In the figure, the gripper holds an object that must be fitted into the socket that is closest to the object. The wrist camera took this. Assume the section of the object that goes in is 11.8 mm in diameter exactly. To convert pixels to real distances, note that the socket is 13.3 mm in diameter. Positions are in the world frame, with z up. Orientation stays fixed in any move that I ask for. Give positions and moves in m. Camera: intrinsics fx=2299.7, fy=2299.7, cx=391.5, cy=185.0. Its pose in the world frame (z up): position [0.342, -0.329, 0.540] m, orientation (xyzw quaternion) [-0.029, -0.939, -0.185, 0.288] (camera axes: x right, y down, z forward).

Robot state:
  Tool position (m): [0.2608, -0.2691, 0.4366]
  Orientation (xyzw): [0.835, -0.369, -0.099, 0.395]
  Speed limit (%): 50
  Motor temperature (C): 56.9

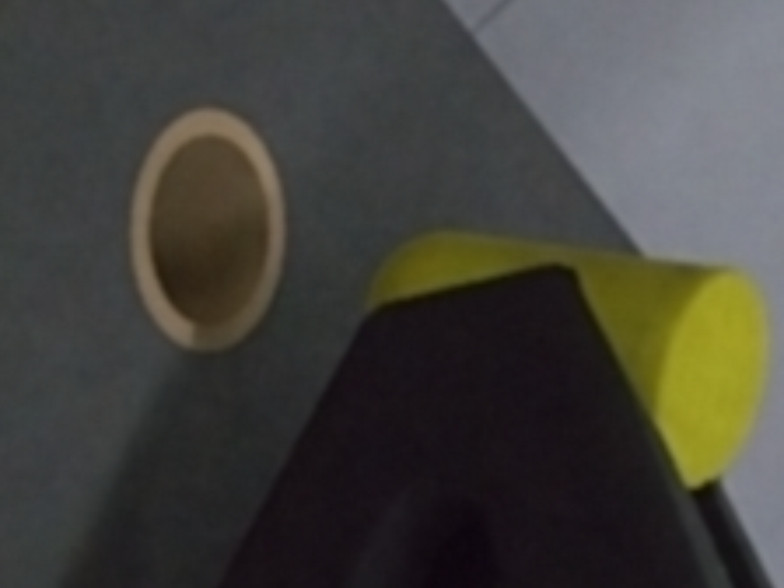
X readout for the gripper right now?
0.2608
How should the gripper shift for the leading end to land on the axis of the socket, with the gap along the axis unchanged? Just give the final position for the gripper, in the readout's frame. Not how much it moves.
[0.2593, -0.2729, 0.4348]
